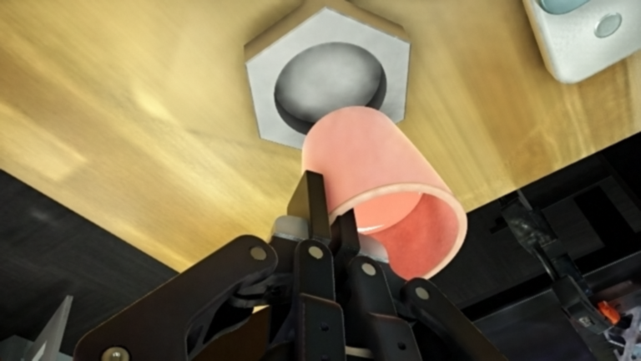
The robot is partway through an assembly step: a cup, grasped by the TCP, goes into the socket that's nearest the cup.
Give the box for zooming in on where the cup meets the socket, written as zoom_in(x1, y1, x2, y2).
zoom_in(170, 0, 500, 330)
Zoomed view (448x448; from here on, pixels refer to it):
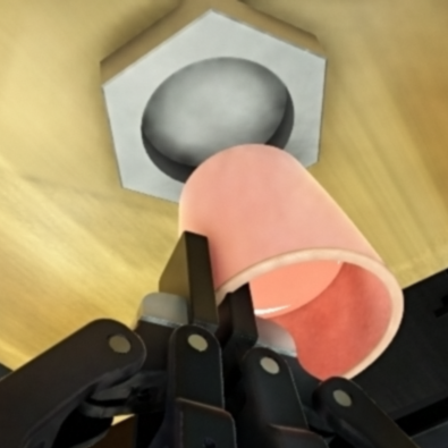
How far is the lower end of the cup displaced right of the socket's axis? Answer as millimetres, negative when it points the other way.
2.1
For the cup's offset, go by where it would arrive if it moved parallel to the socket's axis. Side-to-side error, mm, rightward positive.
2.1 mm
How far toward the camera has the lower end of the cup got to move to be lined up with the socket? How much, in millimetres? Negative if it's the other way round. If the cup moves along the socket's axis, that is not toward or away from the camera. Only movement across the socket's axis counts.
20.4
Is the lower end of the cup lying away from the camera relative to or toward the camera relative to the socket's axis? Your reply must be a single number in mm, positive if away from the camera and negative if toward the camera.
20.4
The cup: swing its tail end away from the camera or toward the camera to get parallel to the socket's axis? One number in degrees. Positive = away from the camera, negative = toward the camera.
4
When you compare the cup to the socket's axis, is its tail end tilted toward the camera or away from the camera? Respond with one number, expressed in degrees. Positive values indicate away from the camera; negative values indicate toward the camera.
-4
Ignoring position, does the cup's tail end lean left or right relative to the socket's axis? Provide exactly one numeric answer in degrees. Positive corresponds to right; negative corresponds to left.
4
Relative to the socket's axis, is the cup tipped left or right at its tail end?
Right
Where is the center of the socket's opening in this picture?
[218, 127]
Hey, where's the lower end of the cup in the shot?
[243, 198]
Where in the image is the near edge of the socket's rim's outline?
[200, 60]
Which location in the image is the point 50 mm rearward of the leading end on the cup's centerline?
[281, 295]
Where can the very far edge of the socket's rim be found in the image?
[233, 184]
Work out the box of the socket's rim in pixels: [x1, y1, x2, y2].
[141, 57, 294, 186]
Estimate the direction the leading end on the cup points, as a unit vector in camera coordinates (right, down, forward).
[-0.18, -0.64, 0.74]
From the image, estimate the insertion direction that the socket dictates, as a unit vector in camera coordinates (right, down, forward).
[-0.13, -0.70, 0.70]
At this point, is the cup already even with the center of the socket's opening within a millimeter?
No
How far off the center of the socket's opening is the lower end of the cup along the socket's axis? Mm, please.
17.3 mm
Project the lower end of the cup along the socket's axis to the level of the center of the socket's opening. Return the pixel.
[235, 168]
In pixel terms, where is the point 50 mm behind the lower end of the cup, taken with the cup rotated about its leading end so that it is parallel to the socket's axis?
[272, 305]
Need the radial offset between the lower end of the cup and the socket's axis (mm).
20.5 mm
